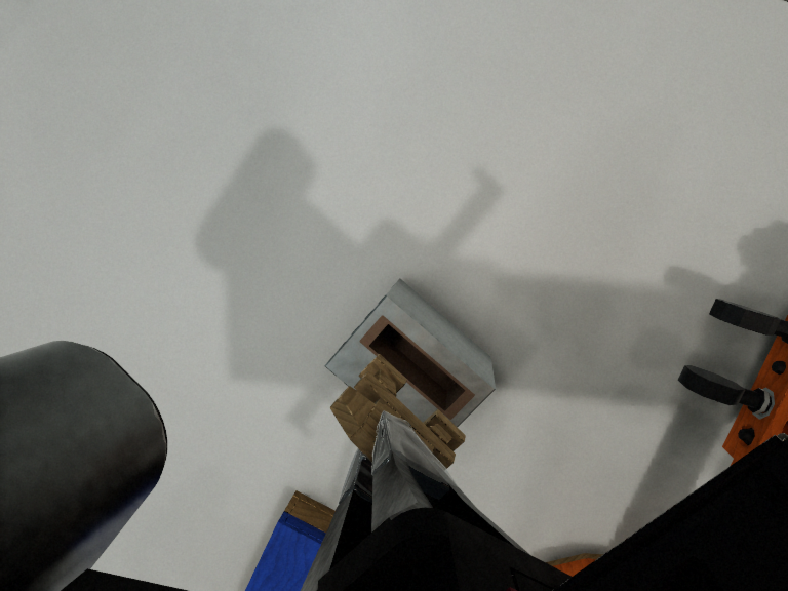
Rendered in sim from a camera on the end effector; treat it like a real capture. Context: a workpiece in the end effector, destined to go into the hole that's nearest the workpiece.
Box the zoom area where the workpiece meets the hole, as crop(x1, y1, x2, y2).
crop(350, 270, 550, 470)
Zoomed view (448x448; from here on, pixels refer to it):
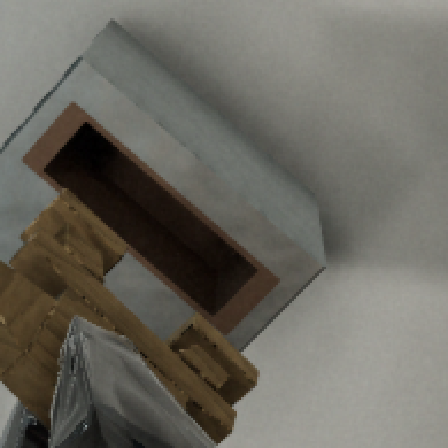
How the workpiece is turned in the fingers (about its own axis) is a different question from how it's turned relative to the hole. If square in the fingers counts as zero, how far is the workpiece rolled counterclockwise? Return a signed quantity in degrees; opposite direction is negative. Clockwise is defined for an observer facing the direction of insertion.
-1
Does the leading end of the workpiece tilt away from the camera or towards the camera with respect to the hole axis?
Towards
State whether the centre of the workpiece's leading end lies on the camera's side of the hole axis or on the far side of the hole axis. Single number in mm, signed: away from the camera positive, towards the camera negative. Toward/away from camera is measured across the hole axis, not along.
-5.1
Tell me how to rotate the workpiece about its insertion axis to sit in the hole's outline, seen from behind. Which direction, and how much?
Counterclockwise, 2 degrees
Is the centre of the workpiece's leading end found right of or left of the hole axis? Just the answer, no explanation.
Right
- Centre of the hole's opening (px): [150, 219]
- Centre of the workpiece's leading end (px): [142, 298]
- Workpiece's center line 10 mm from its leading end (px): [130, 324]
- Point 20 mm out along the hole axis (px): [140, 253]
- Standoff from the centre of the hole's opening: 52.3 mm
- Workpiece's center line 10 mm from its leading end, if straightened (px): [136, 322]
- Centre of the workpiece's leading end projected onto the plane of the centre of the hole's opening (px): [167, 201]
